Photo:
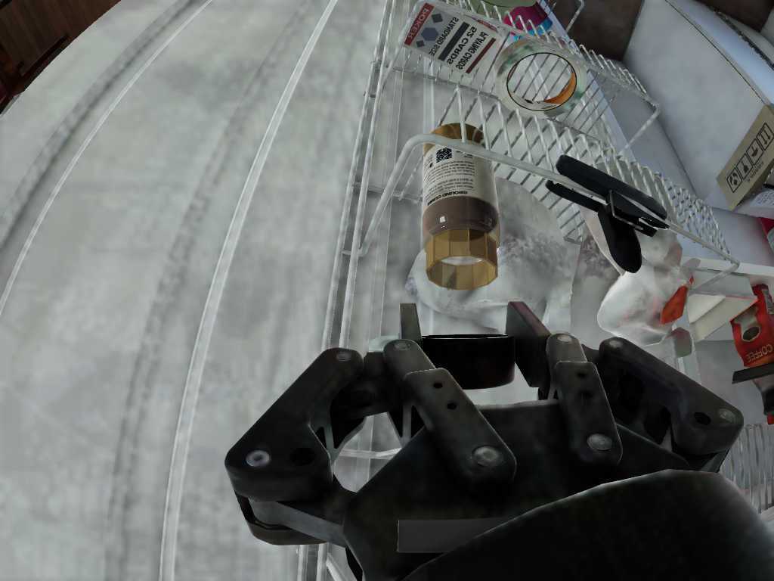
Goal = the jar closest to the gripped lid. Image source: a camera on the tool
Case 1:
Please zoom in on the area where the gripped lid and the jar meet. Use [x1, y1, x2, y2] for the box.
[280, 120, 600, 440]
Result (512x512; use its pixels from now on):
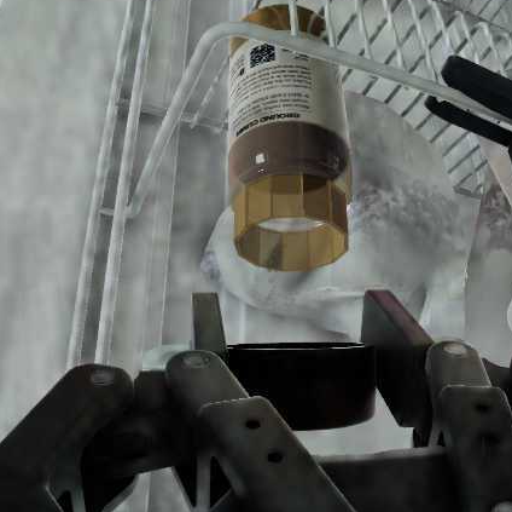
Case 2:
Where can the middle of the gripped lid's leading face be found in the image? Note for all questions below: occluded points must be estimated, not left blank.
(294, 345)
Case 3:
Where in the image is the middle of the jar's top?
(292, 245)
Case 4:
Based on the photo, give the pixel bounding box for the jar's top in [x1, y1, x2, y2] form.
[234, 215, 349, 272]
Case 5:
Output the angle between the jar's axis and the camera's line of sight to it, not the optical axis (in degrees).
61°
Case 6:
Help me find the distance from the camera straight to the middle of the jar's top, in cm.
20.7 cm
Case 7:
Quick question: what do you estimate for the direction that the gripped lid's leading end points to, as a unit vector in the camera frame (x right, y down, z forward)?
[0.00, -1.00, 0.08]
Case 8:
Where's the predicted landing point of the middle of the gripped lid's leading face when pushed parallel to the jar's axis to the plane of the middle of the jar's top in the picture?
(292, 209)
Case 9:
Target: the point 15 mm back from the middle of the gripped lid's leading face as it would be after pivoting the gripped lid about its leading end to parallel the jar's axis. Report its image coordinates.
(294, 399)
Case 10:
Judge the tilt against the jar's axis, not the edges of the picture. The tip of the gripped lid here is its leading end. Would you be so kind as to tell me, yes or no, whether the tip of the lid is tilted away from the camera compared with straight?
No
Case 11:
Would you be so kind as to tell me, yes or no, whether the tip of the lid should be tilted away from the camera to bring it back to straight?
Yes
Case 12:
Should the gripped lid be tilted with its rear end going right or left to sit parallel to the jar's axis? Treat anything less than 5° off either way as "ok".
ok
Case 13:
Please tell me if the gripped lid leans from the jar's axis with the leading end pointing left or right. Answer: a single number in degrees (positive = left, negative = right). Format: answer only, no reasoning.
0
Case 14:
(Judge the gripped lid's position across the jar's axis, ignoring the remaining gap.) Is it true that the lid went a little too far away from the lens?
No
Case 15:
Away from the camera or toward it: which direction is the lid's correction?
Away from the camera.
